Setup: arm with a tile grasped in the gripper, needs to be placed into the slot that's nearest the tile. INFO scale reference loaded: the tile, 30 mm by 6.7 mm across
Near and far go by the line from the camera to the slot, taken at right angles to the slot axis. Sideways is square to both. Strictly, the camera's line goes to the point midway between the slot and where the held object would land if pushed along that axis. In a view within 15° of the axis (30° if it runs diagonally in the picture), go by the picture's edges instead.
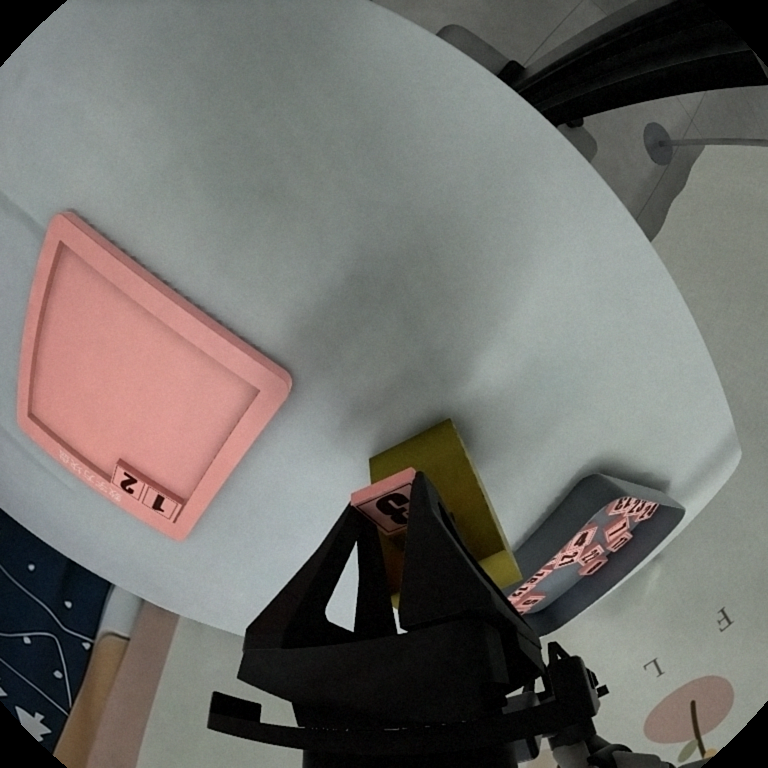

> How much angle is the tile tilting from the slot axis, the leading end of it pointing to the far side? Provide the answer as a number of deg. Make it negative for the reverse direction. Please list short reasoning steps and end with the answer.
Leading end at (414, 519)
30 mm back along its center line: (380, 486)
If it were straight, that would be at (382, 481)
The difference has a component of 2.3 px to the near side
At about 1.55 px/mm, that's 2.3 / 1.55 = 1.5 mm
Its tail end leans asin(1.5 / 30) = 3° that way, so its leading end points to the far side
So: 3

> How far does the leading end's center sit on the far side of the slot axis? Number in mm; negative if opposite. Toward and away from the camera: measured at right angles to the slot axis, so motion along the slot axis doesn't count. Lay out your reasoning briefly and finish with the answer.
Leading end at (414, 519), slot at (421, 534)
Gap along the axis ≈ 6.9 mm
Pushed straight in, it lands at (420, 526)
Its miss has a component of 6.5 px to the far side
Scale that way ≈ 1.58 px/mm
Offset = 6.5 / 1.58 = 4.1 mm
So: 4.1

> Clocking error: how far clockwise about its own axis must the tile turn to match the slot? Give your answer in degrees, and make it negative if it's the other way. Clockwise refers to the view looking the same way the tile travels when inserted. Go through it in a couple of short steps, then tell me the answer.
Across its leading end, its midline runs from (386, 530) to (443, 507)
Matched to the slot, that would run from (386, 531) to (443, 505)
So it's rolled about 4° clockwise
So: -4

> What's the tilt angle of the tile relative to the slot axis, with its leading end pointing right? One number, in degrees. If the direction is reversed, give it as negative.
4
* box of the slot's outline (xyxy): [388, 511, 457, 556]
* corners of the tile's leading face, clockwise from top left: (386, 524), (442, 501), (445, 513), (387, 536)
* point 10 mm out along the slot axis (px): (412, 524)
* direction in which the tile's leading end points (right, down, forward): [0.52, 0.69, 0.50]
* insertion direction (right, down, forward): [0.49, 0.75, 0.44]
